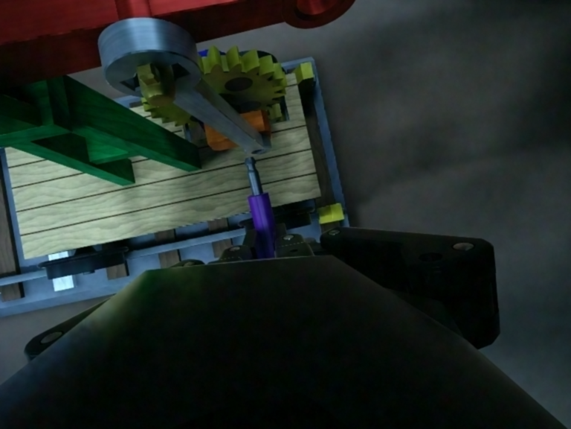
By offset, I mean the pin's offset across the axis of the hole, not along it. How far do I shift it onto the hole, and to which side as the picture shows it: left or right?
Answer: 5.6 mm to the right

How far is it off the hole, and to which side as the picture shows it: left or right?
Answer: 5.6 mm to the left

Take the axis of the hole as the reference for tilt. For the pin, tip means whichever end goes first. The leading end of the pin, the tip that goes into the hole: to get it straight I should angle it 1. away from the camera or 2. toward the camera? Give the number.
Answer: 1
